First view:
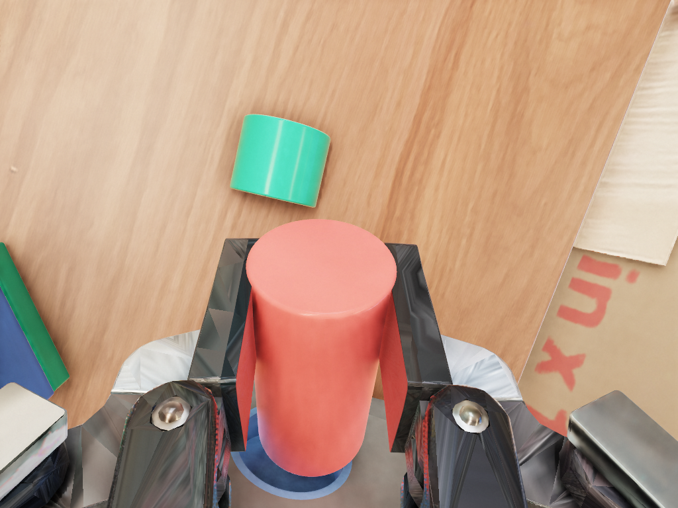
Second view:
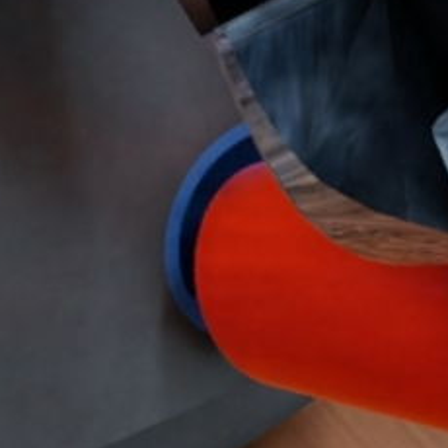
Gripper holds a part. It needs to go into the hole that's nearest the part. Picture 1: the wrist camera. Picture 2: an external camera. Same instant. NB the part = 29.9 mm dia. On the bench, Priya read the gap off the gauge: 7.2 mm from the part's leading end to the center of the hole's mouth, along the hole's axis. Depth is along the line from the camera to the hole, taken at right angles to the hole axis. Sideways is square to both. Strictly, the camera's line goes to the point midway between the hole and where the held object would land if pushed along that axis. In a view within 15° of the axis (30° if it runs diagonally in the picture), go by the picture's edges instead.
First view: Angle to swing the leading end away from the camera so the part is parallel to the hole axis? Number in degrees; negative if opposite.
-21
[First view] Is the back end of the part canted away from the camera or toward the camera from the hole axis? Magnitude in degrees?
Toward, 21°
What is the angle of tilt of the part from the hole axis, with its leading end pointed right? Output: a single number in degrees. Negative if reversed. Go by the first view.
8
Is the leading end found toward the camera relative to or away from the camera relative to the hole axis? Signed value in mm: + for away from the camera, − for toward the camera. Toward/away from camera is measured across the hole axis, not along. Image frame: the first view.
2.2
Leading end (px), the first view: (312, 424)
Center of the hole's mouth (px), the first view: (292, 445)
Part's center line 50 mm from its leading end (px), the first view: (320, 299)
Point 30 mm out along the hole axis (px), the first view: (319, 357)
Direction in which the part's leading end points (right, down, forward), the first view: [-0.07, 0.77, 0.63]
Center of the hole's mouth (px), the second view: (269, 230)
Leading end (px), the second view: (283, 270)
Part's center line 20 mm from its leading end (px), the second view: (416, 269)
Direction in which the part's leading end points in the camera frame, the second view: [-0.50, 0.15, 0.85]
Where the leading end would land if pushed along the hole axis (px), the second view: (250, 251)
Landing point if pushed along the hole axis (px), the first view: (305, 444)
